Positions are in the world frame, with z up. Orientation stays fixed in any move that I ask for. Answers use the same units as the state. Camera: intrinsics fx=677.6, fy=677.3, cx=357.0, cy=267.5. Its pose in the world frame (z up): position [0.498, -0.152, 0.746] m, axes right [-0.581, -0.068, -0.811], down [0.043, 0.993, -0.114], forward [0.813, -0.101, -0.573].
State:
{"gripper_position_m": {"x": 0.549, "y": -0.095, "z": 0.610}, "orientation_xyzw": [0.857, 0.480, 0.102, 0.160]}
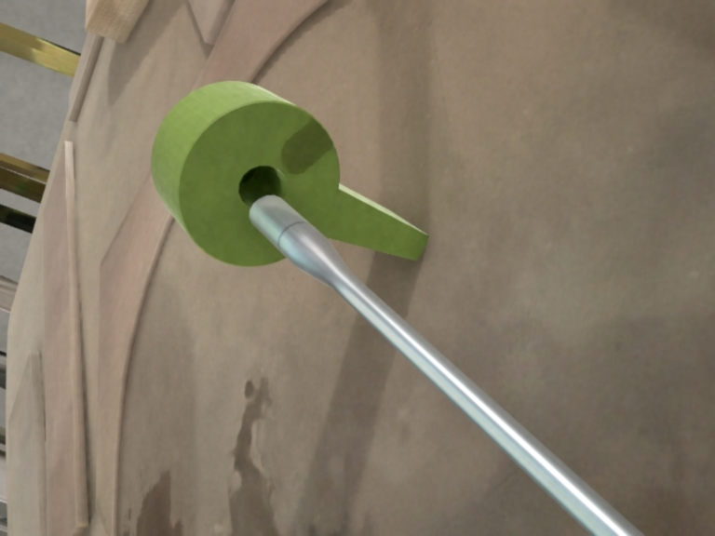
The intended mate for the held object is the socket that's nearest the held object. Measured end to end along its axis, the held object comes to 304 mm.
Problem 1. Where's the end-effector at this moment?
{"x": 0.549, "y": -0.095, "z": 0.610}

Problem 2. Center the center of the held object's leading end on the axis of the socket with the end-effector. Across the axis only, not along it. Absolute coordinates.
{"x": 0.547, "y": -0.099, "z": 0.607}

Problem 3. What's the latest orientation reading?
[0.857, 0.480, 0.102, 0.160]

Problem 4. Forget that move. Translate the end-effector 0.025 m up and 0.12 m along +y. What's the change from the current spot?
{"x": 0.000, "y": 0.120, "z": 0.025}
